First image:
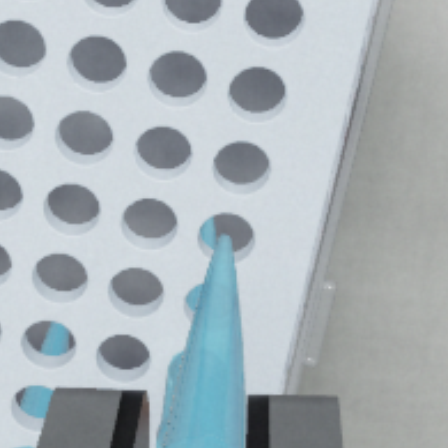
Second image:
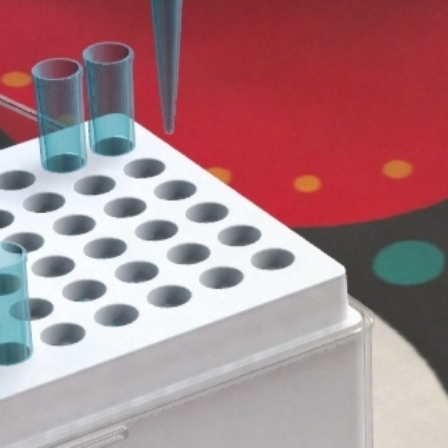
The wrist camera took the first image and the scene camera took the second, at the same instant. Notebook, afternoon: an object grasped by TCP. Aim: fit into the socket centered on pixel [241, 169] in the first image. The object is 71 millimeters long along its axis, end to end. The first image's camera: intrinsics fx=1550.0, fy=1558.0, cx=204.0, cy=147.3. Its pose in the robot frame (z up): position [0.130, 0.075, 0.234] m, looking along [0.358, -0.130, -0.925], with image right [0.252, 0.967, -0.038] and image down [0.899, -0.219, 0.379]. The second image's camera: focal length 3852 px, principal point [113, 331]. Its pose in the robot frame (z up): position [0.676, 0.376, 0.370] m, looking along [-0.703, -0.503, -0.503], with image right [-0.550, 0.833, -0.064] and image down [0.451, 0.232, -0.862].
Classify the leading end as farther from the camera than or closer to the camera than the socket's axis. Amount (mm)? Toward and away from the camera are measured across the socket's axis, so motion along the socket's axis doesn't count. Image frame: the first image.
4 mm closer
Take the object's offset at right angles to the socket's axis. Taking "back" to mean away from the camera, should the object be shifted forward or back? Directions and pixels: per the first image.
back
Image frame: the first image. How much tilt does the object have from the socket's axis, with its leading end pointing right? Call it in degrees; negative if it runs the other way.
1
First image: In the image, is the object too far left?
Yes
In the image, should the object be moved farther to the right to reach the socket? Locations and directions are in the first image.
Yes
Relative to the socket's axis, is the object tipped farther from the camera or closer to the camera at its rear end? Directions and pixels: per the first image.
Closer
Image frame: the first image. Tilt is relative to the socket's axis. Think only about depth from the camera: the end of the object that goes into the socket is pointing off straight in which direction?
Away from the camera
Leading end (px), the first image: [224, 240]
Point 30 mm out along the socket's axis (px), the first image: [237, 272]
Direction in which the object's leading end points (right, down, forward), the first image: [0.05, -0.32, 0.95]
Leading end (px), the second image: [169, 132]
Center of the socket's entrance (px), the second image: [168, 296]
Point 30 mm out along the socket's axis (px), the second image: [158, 139]
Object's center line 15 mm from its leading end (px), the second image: [167, 49]
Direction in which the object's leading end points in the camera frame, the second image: [0.03, 0.89, 0.46]
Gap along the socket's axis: 29 mm
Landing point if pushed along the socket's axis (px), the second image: [178, 285]
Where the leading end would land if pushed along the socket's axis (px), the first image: [230, 142]
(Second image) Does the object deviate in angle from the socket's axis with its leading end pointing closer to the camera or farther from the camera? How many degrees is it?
3 deg closer
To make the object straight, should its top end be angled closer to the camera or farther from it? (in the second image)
It should be angled closer to the camera.
